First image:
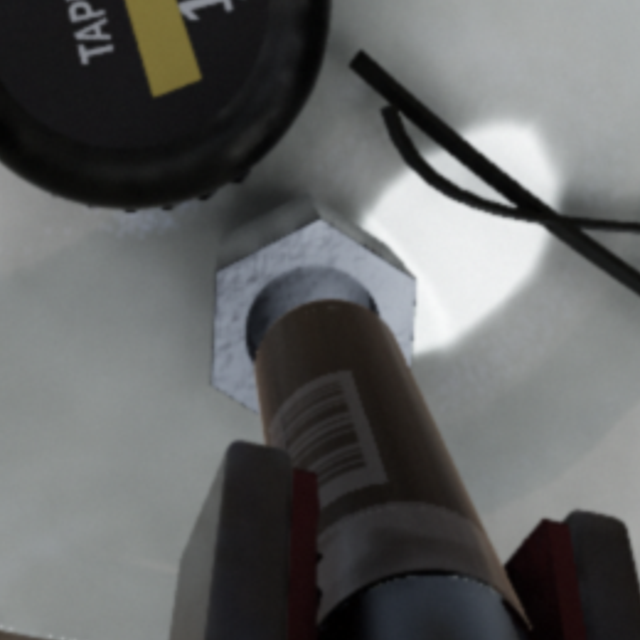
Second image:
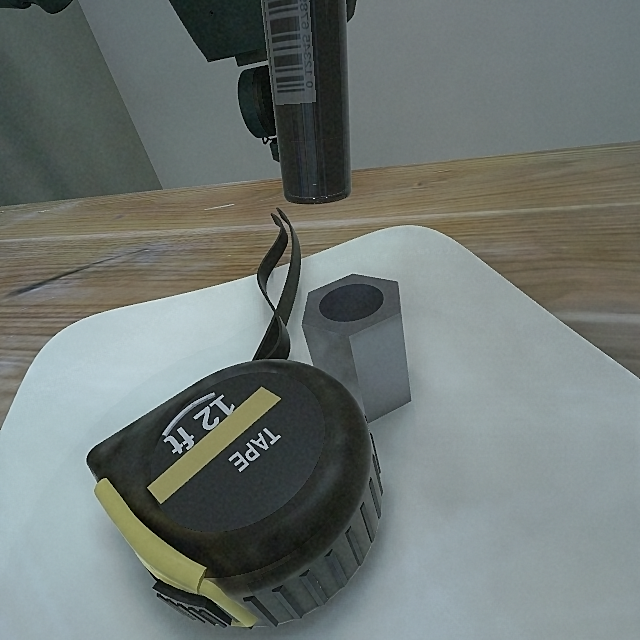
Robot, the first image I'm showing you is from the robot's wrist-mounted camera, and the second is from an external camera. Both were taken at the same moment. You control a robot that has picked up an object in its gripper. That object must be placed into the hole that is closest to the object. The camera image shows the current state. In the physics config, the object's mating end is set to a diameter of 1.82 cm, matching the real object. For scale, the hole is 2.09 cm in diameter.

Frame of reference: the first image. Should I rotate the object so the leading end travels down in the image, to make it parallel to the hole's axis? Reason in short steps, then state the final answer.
Leading end at (326, 364)
50 mm back along its center line: (396, 599)
If it were straight, that would be at (368, 505)
The difference has a component of 99.2 px down in the image
At about 11.38 px/mm, that's 99.2 / 11.38 = 8.7 mm
Its tail end leans asin(8.7 / 50) = 10° that way, so its leading end points up in the image
So: Yes
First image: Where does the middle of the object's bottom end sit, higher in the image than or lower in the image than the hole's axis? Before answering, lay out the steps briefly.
Leading end at (326, 364), hole at (313, 333)
Gap along the axis ≈ 36.5 mm
Pushed straight in, it lands at (310, 308)
Its miss has a component of 24.6 px up in the image
Scale that way ≈ 6.46 px/mm
Offset = 24.6 / 6.46 = 3.8 mm
So: Higher
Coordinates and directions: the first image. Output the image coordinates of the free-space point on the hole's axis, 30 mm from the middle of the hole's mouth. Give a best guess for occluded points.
(327, 381)
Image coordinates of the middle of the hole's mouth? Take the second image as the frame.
(350, 301)
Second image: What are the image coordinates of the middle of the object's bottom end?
(318, 197)
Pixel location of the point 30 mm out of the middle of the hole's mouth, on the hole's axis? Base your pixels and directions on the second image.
(333, 214)
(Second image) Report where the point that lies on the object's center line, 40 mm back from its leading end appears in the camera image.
(304, 14)
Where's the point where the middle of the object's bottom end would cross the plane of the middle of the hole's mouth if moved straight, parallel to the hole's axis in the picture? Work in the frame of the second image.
(341, 307)
